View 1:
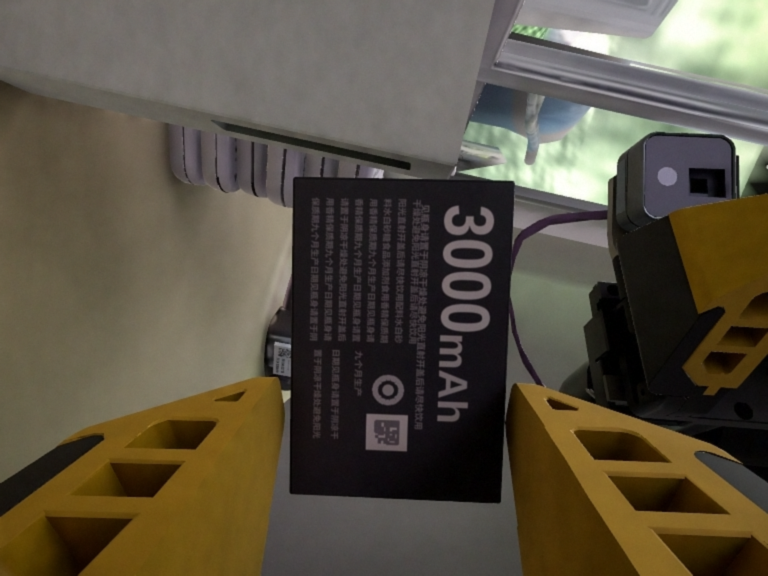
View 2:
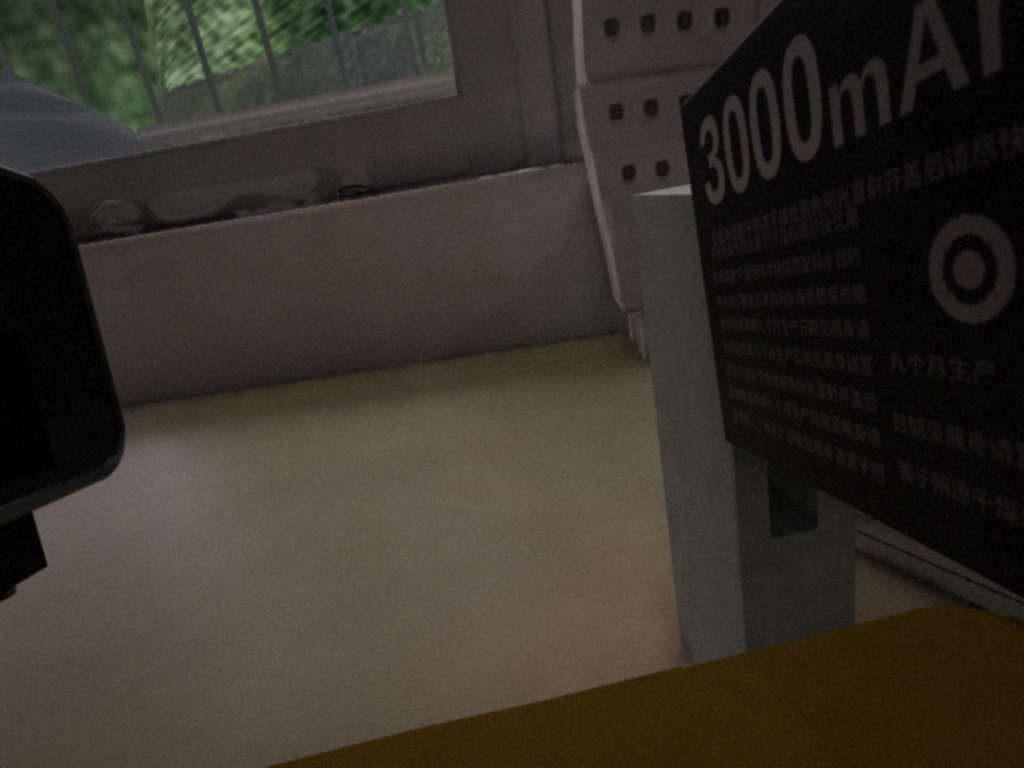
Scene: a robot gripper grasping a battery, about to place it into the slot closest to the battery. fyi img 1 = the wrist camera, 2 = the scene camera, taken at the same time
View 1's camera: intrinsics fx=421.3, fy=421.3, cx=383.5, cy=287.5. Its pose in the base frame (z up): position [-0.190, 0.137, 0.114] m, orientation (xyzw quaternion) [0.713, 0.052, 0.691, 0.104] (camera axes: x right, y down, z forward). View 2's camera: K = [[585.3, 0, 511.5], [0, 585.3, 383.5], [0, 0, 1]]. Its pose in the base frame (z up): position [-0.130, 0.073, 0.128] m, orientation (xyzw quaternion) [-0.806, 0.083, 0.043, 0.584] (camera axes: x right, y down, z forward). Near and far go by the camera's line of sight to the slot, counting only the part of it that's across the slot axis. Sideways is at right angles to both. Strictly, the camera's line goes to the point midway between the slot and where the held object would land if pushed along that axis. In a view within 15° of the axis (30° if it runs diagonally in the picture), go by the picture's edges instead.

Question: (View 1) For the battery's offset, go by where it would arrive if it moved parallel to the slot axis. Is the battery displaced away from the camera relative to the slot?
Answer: No
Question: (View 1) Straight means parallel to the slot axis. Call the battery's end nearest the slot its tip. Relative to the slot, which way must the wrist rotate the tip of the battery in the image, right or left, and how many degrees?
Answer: Right, 11 degrees
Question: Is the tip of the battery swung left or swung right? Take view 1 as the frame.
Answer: It's swung left.
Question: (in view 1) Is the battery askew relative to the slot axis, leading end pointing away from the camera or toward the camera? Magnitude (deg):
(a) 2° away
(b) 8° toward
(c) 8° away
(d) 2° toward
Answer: a
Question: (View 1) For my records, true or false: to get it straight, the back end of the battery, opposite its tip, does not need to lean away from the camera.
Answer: False
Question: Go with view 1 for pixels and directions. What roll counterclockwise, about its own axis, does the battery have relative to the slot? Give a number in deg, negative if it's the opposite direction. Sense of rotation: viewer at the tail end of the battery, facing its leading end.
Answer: -1
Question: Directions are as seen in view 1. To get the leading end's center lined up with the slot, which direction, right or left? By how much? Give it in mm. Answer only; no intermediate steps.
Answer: left, 22.1 mm
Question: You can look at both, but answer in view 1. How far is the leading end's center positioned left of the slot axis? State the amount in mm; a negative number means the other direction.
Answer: -22.1
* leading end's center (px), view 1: (403, 180)
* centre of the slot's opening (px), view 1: (312, 145)
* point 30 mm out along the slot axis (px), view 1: (288, 262)
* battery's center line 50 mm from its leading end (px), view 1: (396, 403)
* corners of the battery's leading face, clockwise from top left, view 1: (292, 175), (516, 179), (508, 184), (299, 180)
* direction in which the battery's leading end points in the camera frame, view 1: [0.03, -1.00, -0.06]
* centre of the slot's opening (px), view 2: (790, 404)
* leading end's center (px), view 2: (723, 276)
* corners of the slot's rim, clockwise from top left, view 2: (757, 257), (813, 246), (817, 529), (770, 538)
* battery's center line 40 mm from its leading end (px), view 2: (939, 241)
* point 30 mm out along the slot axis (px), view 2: (928, 491)
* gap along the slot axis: 5.8 mm
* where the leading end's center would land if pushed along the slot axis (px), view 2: (706, 271)
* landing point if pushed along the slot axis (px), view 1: (408, 153)
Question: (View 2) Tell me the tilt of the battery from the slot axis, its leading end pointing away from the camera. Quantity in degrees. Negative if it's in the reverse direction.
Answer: 7
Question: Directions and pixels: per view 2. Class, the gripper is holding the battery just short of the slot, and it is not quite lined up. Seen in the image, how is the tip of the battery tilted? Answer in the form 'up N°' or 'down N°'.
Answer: down 9°
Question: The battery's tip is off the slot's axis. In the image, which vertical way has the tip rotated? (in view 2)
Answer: Down
